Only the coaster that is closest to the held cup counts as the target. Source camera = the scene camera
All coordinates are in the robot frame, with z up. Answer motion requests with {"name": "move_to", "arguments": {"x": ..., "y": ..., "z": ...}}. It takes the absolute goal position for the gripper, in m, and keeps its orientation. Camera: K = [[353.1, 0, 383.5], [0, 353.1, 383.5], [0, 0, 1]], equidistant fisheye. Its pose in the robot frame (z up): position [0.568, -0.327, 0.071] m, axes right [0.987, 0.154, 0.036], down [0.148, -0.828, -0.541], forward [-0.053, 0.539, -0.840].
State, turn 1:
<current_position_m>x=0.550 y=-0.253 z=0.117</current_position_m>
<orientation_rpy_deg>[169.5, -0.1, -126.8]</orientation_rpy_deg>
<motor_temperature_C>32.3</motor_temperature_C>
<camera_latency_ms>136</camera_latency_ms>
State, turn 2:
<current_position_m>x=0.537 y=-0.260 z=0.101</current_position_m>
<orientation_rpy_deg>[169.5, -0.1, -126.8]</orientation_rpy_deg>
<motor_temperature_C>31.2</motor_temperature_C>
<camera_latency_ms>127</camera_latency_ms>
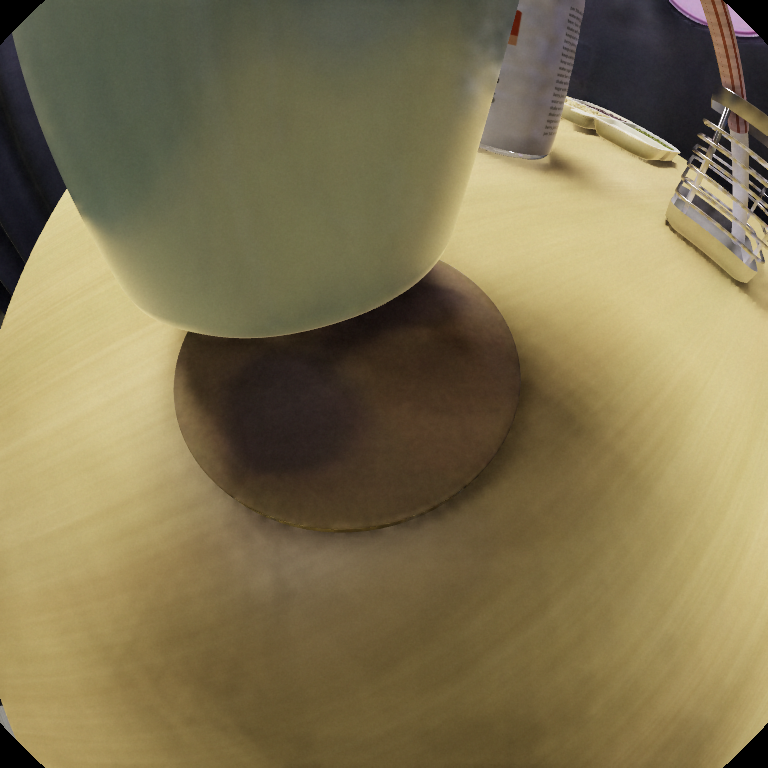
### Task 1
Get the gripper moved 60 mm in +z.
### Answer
{"name": "move_to", "arguments": {"x": 0.537, "y": -0.260, "z": 0.161}}
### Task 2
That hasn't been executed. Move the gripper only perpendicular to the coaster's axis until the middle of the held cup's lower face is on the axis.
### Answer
{"name": "move_to", "arguments": {"x": 0.555, "y": -0.276, "z": 0.101}}
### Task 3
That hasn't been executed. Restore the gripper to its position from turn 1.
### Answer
{"name": "move_to", "arguments": {"x": 0.550, "y": -0.253, "z": 0.117}}
